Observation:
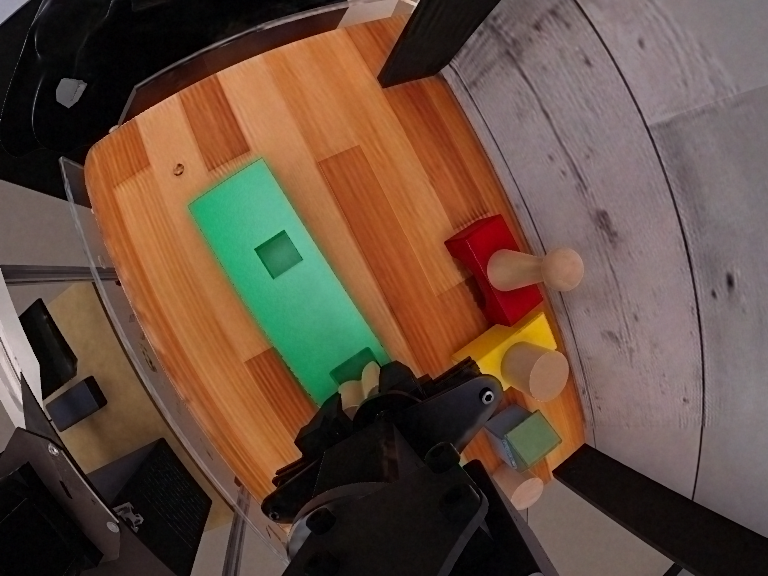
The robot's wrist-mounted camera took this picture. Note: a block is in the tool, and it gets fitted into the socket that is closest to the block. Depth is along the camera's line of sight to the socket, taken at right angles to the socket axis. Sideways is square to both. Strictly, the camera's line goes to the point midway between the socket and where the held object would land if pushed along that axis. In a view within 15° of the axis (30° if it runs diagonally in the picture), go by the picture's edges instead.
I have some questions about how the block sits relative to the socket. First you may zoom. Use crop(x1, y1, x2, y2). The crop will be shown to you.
crop(270, 300, 410, 440)
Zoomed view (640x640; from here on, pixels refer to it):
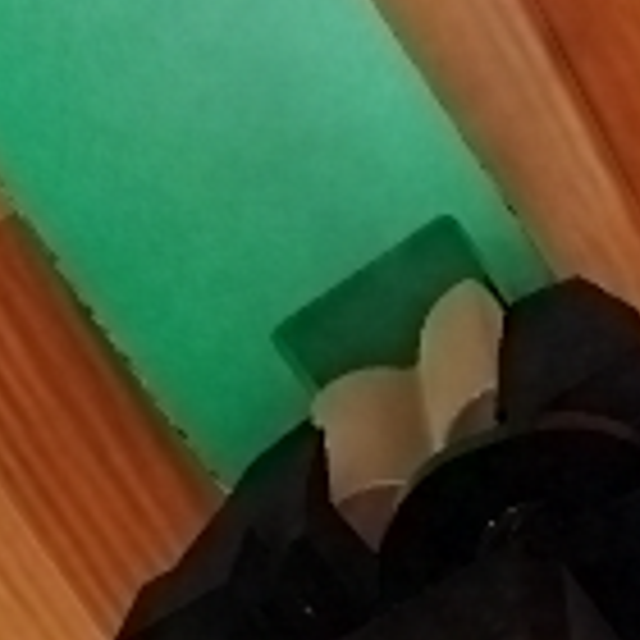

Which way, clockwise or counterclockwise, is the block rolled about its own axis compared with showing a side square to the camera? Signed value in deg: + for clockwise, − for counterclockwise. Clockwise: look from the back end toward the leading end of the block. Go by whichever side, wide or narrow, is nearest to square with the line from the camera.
-30

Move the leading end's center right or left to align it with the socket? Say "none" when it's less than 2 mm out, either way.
none

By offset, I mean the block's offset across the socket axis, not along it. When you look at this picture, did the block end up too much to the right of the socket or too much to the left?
right

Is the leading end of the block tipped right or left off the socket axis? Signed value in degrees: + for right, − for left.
10

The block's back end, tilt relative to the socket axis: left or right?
Left

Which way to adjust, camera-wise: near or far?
Near.

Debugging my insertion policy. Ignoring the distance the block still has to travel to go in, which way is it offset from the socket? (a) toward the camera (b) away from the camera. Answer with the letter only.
b

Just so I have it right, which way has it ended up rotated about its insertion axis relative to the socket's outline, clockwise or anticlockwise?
Anticlockwise

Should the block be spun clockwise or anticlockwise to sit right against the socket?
clockwise

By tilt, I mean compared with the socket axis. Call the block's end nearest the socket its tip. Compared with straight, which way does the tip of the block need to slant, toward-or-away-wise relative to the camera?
Away from the camera
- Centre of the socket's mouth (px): [418, 358]
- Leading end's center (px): [457, 406]
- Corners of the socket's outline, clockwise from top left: [263, 333], [449, 207], [567, 380], [389, 502]
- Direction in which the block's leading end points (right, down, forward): [-0.14, -0.22, 0.97]
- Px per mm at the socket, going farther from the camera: 8.0
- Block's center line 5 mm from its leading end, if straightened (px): [465, 420]
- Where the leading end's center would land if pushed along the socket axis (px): [449, 393]
